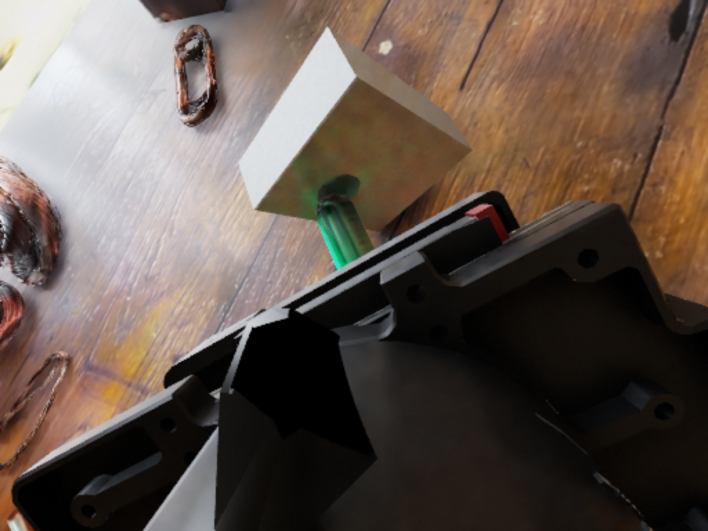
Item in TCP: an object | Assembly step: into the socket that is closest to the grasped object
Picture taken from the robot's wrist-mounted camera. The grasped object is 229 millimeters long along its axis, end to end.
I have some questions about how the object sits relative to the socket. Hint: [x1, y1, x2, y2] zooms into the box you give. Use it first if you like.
[250, 150, 390, 290]
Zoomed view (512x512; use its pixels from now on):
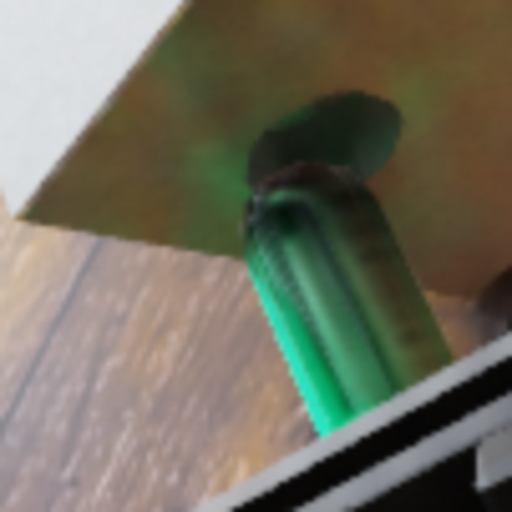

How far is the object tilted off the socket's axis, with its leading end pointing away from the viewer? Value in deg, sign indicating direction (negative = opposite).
-2

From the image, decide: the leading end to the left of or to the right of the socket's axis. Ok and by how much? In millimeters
6 mm left

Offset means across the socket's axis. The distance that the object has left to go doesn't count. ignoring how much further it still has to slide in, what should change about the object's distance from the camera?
make it closer
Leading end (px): [290, 185]
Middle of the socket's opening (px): [324, 151]
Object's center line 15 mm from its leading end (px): [334, 279]
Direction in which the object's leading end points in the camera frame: [-0.38, -0.85, 0.36]
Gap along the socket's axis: 1 mm
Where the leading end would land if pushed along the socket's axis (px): [287, 177]
